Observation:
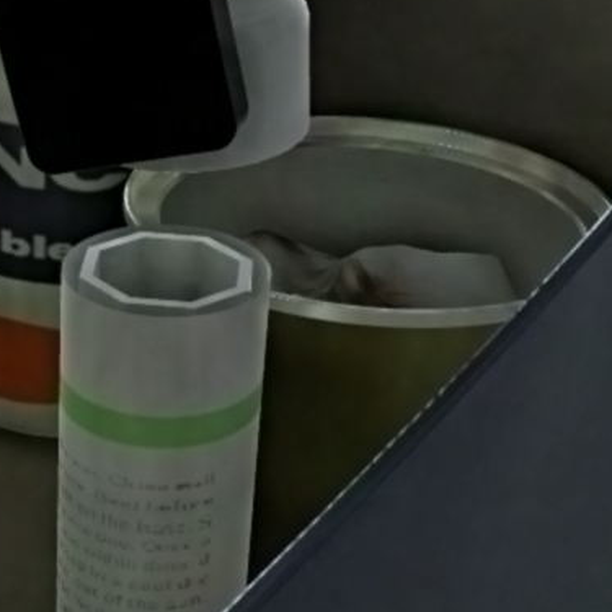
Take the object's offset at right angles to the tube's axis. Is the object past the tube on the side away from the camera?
Yes

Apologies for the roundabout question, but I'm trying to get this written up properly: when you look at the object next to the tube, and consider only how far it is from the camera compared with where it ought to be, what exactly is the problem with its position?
It's too far from the camera

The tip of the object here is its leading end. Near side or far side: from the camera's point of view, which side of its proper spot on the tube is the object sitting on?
Far side

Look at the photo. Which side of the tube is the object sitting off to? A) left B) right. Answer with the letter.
B

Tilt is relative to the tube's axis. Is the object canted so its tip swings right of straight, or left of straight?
Right
